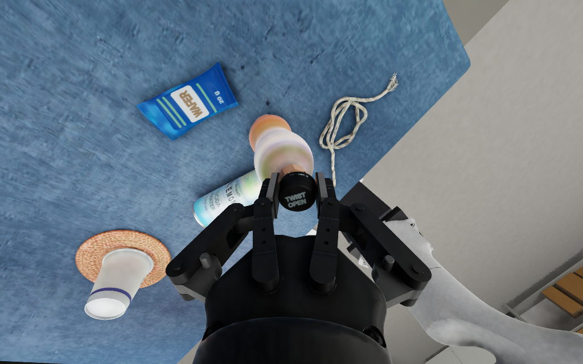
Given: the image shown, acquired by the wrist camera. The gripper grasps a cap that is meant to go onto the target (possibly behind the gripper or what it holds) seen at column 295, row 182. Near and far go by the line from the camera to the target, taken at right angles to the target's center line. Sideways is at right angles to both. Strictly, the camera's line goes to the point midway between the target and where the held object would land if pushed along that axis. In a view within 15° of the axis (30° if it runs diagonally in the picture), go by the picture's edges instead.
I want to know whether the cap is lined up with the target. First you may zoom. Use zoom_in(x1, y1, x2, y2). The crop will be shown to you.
zoom_in(250, 140, 350, 240)
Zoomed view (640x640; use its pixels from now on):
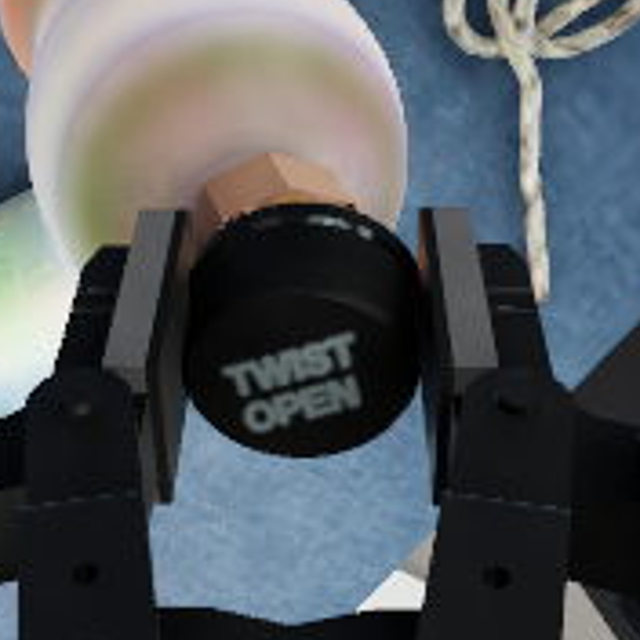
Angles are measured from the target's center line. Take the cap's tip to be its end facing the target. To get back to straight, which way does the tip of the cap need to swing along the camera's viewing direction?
Away from the camera
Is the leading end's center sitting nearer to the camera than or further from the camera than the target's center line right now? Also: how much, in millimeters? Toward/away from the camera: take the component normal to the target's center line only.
0.6 mm nearer
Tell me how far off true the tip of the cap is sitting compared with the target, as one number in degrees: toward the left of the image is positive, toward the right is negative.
-19°
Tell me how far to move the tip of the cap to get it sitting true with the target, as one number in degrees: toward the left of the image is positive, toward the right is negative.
19°
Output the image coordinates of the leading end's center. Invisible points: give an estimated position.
[305, 296]
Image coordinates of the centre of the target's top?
[290, 272]
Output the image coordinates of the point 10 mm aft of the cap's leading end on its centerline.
[303, 345]
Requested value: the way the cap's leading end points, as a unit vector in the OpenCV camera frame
[0.04, -0.63, 0.78]
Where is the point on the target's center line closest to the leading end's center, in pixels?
[306, 300]
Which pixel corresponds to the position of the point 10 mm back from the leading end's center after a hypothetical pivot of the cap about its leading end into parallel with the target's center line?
[324, 332]
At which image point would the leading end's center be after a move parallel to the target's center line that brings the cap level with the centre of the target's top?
[289, 268]
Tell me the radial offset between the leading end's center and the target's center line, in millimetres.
0.6
